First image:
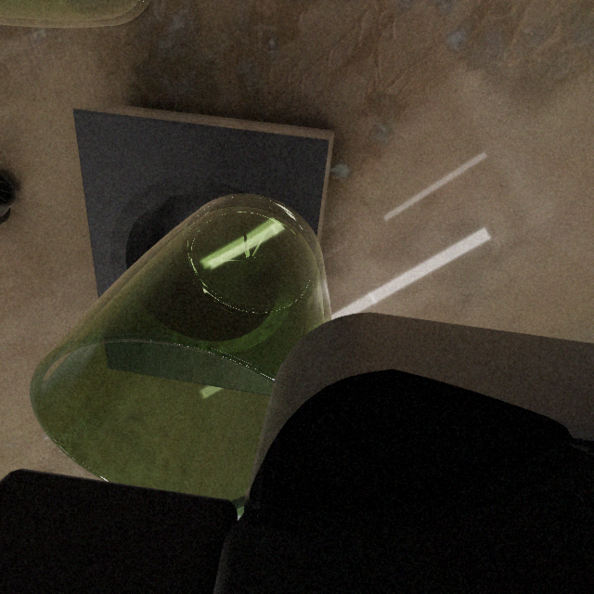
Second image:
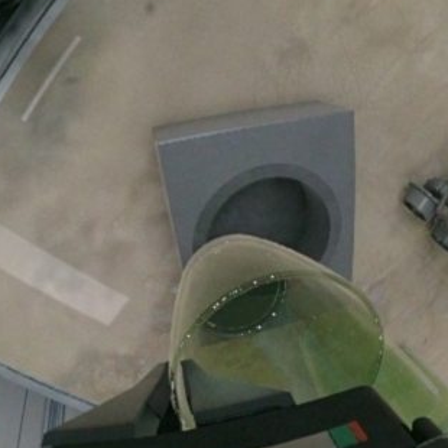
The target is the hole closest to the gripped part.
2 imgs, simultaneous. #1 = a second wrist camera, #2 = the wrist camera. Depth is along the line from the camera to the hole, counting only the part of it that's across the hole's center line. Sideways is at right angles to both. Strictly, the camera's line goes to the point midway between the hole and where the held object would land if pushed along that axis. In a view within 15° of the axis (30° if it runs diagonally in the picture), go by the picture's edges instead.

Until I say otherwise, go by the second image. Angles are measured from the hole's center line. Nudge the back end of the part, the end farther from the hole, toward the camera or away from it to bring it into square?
Away from it
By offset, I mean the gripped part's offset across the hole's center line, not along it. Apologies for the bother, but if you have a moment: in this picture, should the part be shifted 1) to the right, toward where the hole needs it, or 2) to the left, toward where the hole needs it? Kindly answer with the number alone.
1
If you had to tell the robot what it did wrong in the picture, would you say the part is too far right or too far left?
I'd say it's too far left.
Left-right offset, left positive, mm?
31.9 mm
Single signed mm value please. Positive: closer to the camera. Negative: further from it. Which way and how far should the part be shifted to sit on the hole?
6.0
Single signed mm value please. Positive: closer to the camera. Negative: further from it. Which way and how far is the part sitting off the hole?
-6.0
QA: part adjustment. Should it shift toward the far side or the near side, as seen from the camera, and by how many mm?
Near side, 6.0 mm
